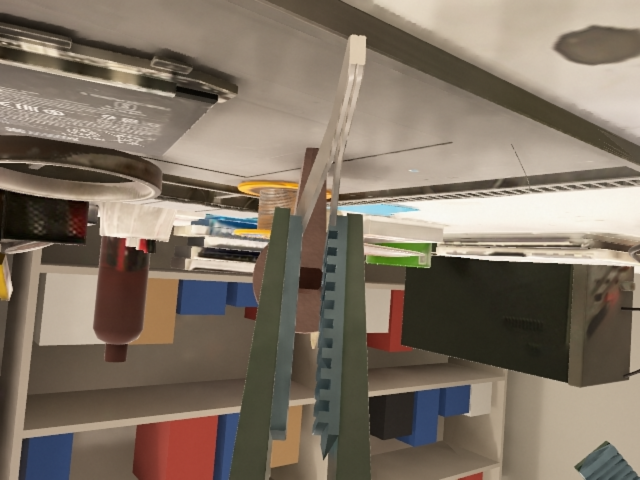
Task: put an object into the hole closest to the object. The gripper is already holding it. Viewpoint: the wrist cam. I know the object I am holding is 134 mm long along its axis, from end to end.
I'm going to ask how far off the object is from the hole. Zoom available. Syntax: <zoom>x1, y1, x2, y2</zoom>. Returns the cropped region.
<zoom>220, 210, 400, 390</zoom>
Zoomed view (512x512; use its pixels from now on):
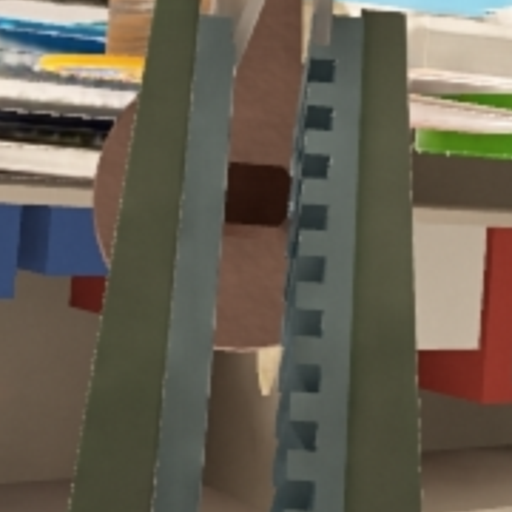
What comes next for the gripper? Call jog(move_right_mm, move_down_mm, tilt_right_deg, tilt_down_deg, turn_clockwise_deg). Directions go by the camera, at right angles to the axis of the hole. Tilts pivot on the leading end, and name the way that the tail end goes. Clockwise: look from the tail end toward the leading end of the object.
jog(2.0, -2.5, -1, 16, 0)
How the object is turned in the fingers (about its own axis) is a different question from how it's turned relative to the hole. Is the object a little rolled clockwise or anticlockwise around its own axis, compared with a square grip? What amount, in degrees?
1° anticlockwise
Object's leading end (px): (229, 220)
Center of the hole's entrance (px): (243, 200)
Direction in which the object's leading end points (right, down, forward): [-0.09, 0.31, 0.95]
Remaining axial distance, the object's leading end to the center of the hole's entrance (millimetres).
Unclear from nearly end-on: roughly 0 to 12 mm. A side view would settle it.
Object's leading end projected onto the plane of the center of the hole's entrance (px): (228, 219)
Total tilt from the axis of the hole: 16°
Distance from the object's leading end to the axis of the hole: 3.3 mm
